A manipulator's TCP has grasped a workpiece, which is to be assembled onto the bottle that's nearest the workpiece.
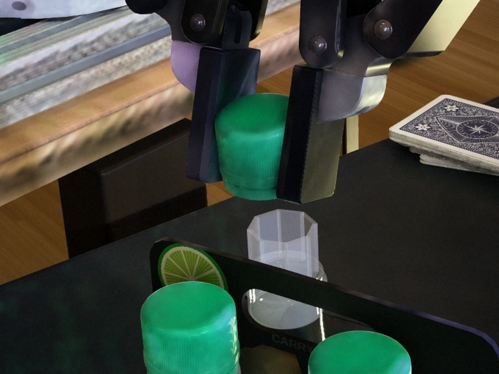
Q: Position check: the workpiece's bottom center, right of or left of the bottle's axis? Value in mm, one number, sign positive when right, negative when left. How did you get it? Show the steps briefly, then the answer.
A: Bottom at [266, 176], bottle at [282, 226]
Gap along the axis ≈ 20.9 mm
Pushed straight on, it lands at [269, 238]
Its miss has a component of 12.9 px left
Scale that way ≈ 3.38 px/mm
Offset = 12.9 / 3.38 = 3.8 mm
So: -3.8

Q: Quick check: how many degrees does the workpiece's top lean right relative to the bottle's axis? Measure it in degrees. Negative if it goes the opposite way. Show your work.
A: Bottom at [266, 176]
20 mm back along its center line: [259, 115]
If it were straight, that would be at [263, 113]
The difference has a component of 4.0 px left
At about 3.61 px/mm, that's 4.0 / 3.61 = 1.1 mm
Its top leans asin(1.1 / 20) = 3° that way, so its bottom points right
So: -3

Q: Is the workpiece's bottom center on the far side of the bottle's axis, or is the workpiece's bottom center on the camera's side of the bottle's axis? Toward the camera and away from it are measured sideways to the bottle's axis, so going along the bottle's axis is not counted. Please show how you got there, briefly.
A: Bottom at [266, 176], bottle at [282, 226]
Gap along the axis ≈ 20.9 mm
Pushed straight on, it lands at [269, 238]
Its miss has a component of 11.6 px towards the camera
Scale that way ≈ 1.75 px/mm
Offset = 11.6 / 1.75 = 6.6 mm
So: camera's side

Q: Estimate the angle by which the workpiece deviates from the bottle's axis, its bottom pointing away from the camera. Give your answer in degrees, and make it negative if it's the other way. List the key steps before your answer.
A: If it were straight, the workpiece would be seen about 61° from end-on
It's seen about 58° from end-on
Its top leans 61 - 58 = 3° towards the camera, so its bottom points away from the camera
So: 3

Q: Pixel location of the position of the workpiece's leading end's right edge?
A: [311, 172]

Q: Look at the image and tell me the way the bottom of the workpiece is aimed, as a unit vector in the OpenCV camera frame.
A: [0.10, 0.84, 0.53]

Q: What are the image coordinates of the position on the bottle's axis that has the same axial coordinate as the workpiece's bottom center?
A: [279, 164]
